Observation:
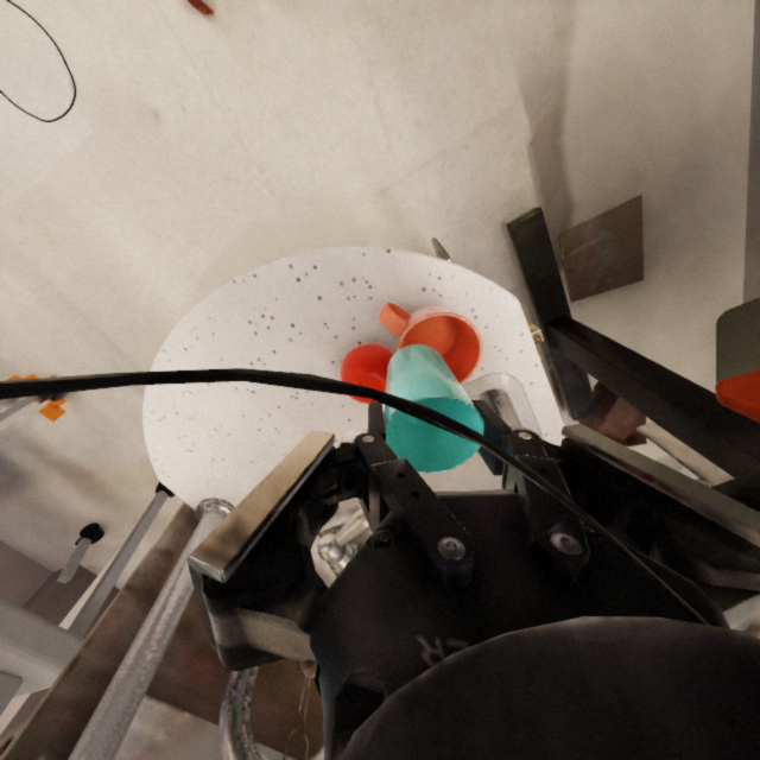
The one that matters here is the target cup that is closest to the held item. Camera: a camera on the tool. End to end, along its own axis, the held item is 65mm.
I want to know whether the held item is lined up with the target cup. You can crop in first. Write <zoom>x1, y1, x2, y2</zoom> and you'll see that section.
<zoom>320, 280, 540, 500</zoom>
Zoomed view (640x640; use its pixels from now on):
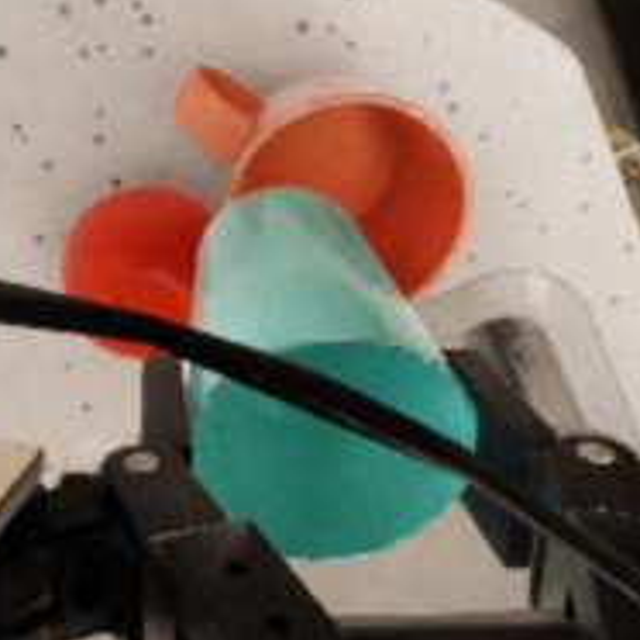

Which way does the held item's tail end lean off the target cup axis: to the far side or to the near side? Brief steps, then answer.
If it were straight, the held item would be seen about 27° from end-on
It's seen about 31° from end-on
Its tail end leans 31 - 27 = 4° to the far side, so its leading end points to the near side
Answer: Far side

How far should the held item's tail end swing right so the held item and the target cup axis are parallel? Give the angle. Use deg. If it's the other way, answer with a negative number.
0

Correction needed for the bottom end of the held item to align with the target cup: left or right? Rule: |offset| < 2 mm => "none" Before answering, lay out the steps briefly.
Leading end at (279, 259), target cup at (346, 217)
Gap along the axis ≈ 11.1 mm
Pushed straight in, it lands at (274, 238)
Its miss has a component of 75.1 px left
Scale that way ≈ 4.33 px/mm
Offset = 75.1 / 4.33 = 17.3 mm
Answer: Right

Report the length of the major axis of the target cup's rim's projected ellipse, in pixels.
238 px

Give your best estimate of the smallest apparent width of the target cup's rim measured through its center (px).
209 px

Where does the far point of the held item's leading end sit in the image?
(300, 324)

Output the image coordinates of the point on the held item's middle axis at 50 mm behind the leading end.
(313, 400)

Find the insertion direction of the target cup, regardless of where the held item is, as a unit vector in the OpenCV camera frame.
[0.01, -0.47, 0.88]

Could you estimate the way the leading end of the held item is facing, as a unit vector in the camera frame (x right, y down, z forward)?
[-0.02, -0.53, 0.85]

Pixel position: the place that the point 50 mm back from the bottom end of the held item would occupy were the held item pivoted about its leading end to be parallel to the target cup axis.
(306, 386)
